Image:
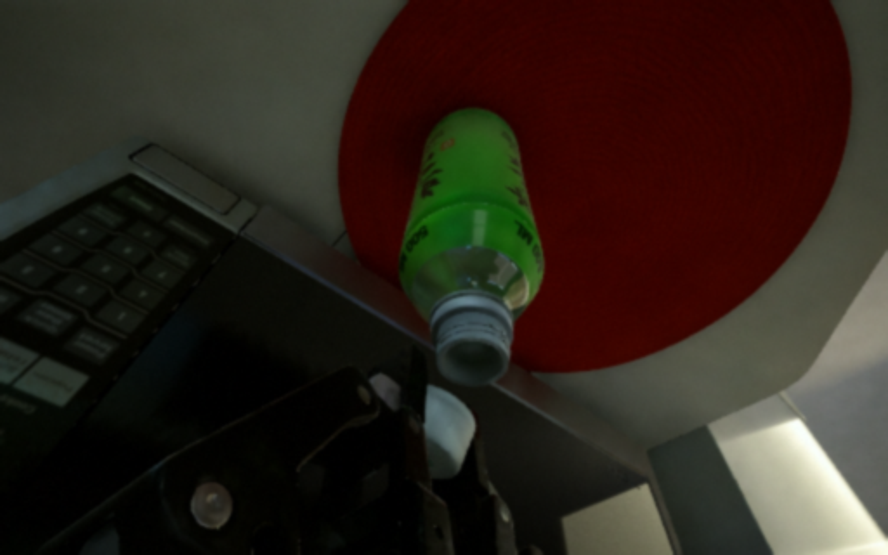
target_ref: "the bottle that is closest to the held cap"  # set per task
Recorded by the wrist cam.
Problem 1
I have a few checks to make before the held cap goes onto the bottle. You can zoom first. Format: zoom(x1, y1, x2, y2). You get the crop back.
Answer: zoom(370, 280, 570, 480)
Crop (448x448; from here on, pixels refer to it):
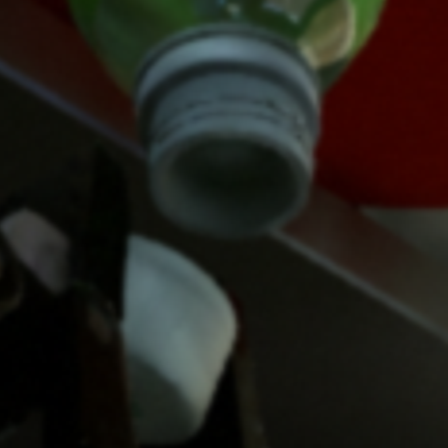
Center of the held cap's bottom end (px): [148, 291]
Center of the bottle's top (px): [228, 187]
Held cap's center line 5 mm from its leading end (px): [135, 318]
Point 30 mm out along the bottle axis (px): [230, 360]
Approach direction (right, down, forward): [0.05, -0.59, 0.80]
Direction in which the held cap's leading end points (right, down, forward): [0.37, -0.61, 0.70]
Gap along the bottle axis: 10 mm
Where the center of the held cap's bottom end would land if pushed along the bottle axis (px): [151, 240]
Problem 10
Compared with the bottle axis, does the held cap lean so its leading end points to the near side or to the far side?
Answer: Near side
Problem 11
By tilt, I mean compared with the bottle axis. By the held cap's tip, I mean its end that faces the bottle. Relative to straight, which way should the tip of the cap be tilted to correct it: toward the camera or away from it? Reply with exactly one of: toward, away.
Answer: away
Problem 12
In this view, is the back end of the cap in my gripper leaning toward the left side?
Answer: Yes
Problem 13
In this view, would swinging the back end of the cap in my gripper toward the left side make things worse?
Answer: Yes
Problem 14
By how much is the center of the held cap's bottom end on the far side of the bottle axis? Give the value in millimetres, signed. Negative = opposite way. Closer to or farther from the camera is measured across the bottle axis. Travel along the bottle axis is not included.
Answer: 13
